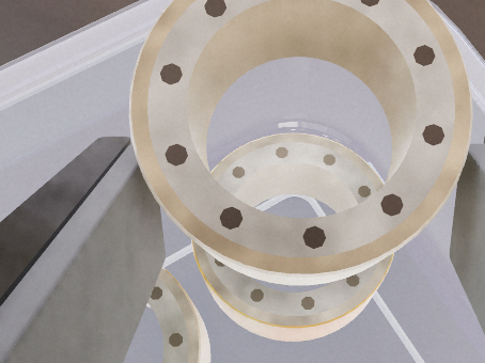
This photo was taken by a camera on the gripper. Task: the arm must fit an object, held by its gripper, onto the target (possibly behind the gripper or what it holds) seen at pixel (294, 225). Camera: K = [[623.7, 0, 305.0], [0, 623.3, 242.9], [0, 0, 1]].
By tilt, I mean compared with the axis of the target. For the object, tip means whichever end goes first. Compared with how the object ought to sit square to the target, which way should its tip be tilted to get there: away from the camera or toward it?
Toward it
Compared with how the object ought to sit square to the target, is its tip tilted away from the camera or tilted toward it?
Away from the camera
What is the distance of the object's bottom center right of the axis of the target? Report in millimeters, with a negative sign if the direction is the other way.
-0.1
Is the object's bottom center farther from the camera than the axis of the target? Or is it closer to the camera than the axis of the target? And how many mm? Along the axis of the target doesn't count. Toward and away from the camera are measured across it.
0.7 mm farther
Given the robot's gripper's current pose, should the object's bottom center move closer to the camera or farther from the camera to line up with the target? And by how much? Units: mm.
0.7 mm closer
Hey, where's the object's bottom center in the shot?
(299, 145)
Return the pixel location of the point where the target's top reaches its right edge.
(398, 232)
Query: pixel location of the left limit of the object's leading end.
(159, 135)
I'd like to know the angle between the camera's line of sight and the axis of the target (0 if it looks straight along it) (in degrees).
19
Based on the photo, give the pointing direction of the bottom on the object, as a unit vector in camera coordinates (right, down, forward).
[-0.03, 0.12, 0.99]
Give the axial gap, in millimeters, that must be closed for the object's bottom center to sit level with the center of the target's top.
33.7 mm
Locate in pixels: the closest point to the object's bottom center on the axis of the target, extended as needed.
(299, 150)
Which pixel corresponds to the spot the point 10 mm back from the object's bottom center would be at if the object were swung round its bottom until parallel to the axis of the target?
(301, 112)
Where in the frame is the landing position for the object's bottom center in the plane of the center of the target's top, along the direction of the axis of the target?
(294, 221)
